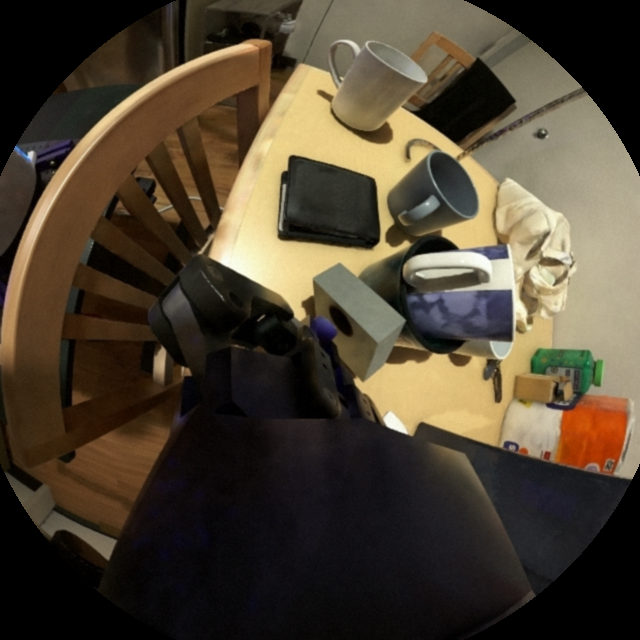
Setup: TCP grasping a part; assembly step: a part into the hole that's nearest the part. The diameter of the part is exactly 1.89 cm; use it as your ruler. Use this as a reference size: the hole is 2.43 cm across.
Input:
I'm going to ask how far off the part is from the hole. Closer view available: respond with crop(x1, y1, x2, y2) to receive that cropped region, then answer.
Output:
crop(290, 270, 390, 370)
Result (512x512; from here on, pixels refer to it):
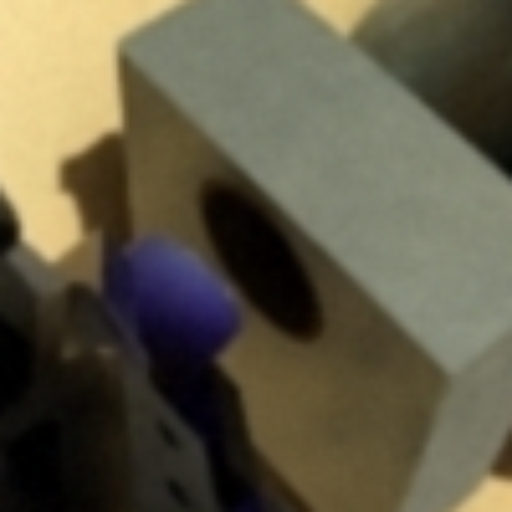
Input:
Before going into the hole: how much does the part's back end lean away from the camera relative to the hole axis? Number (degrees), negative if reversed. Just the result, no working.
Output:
-4
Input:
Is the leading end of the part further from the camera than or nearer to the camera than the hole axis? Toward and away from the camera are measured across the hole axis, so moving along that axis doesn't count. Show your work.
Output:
Leading end at (188, 284), hole at (258, 261)
Gap along the axis ≈ 12.5 mm
Pushed straight in, it lands at (260, 236)
Its miss has a component of 15.9 px nearer to the camera
Scale that way ≈ 2.66 px/mm
Offset = 15.9 / 2.66 = 6.0 mm
Answer: nearer
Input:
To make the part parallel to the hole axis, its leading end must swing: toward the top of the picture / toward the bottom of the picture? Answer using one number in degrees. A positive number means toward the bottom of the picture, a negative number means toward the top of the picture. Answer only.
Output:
11
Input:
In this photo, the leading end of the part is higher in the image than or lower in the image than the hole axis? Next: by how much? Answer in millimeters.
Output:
higher, 2.8 mm
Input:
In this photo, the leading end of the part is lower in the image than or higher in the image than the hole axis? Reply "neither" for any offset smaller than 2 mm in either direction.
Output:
higher
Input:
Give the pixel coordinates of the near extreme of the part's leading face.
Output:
(211, 267)
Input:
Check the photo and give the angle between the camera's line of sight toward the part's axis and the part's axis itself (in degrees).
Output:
68°
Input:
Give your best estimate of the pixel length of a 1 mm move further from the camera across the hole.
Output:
2.6
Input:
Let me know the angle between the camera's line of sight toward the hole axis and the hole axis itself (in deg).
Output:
68°
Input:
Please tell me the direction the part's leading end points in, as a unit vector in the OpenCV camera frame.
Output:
[0.65, -0.66, 0.38]
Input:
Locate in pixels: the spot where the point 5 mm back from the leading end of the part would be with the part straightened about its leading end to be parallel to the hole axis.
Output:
(159, 304)
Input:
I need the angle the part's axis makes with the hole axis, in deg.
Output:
12°
